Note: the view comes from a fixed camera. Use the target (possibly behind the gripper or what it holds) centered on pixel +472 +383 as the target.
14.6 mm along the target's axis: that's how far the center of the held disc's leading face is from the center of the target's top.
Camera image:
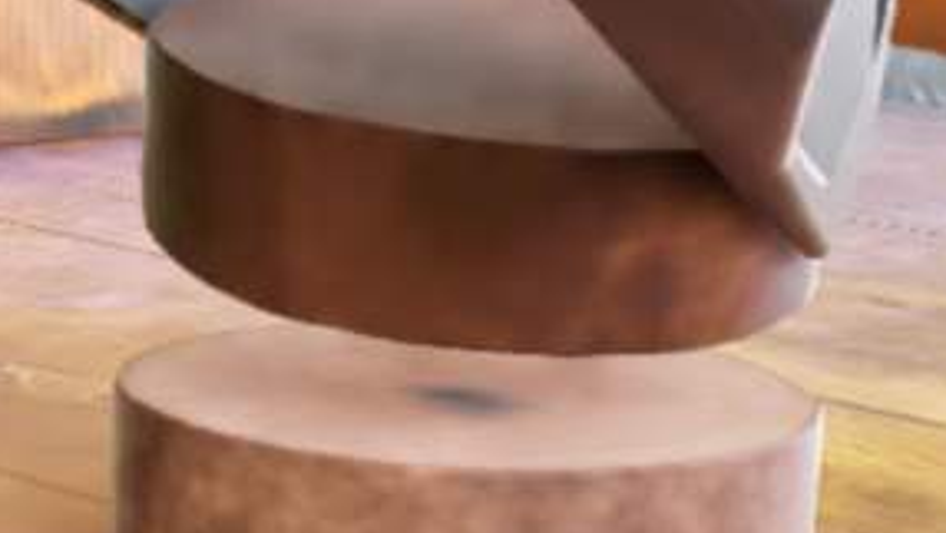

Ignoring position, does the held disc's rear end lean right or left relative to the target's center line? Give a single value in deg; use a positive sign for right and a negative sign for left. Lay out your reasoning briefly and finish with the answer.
Bottom at [486, 235]
10 mm back along its center line: [495, 136]
If it were straight, that would be at [492, 132]
The difference has a component of 4.0 px right
At about 10.46 px/mm, that's 4.0 / 10.46 = 0.4 mm
Its rear end leans asin(0.4 / 10) = 2° that way, so its bottom points left
=> 2

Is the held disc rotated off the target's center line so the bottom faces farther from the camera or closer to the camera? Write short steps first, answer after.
If it were straight, the held disc would be seen about 80° from end-on
It's seen about 72° from end-on
Its rear end leans 80 - 72 = 8° closer to the camera, so its bottom points farther from the camera
=> Farther

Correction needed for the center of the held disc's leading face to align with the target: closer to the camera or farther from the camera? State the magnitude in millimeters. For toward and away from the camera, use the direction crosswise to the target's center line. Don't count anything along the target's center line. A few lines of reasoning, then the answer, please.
Bottom at [486, 235], target at [472, 383]
Gap along the axis ≈ 14.6 mm
Pushed straight on, it lands at [477, 382]
Its miss has a component of 1.5 px farther from the camera
Scale that way ≈ 2.28 px/mm
Offset = 1.5 / 2.28 = 0.7 mm
=> Closer, 0.7 mm
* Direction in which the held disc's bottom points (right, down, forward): [-0.10, 0.93, 0.36]
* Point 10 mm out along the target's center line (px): [478, 283]
